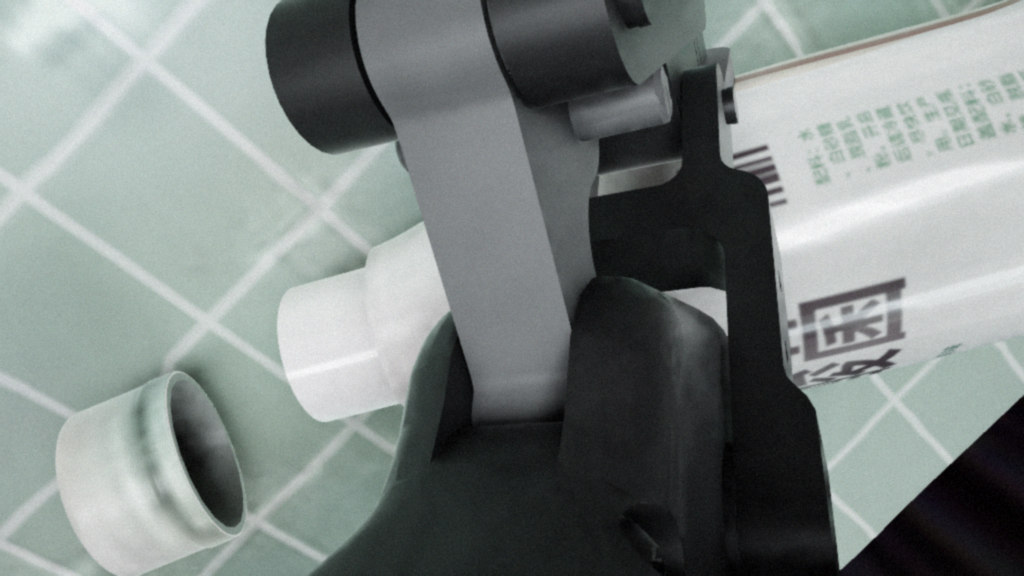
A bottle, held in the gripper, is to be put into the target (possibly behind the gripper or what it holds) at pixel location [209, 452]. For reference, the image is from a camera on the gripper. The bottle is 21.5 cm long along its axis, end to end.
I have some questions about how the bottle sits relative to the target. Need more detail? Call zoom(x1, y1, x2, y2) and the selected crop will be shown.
zoom(70, 66, 580, 576)
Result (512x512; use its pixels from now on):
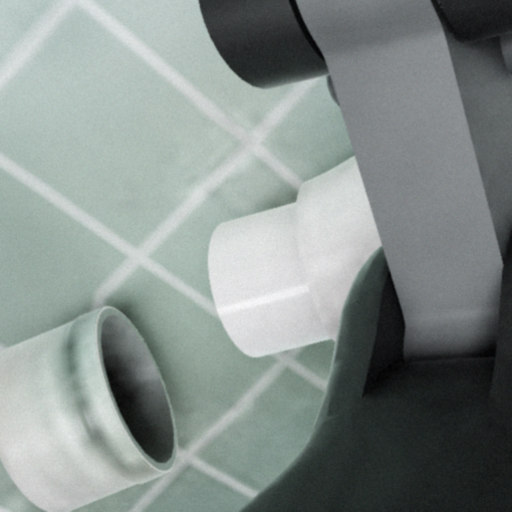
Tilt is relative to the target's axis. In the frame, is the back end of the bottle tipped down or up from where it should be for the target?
down
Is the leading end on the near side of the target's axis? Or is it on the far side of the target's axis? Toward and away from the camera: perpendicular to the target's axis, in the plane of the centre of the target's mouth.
near side
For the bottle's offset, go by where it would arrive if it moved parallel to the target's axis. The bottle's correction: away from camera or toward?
Away from the camera.
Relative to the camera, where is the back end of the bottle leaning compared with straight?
Toward the camera
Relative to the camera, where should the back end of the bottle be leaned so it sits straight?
Away from the camera
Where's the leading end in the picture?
(243, 288)
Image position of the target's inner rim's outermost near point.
(115, 400)
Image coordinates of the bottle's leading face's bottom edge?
(261, 355)
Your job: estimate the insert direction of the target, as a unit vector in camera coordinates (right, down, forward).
[-0.92, 0.37, -0.13]
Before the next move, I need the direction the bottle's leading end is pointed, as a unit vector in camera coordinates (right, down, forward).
[-0.96, 0.26, 0.14]
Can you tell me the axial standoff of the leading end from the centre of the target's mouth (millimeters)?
28.0
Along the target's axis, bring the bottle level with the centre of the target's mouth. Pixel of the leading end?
(117, 339)
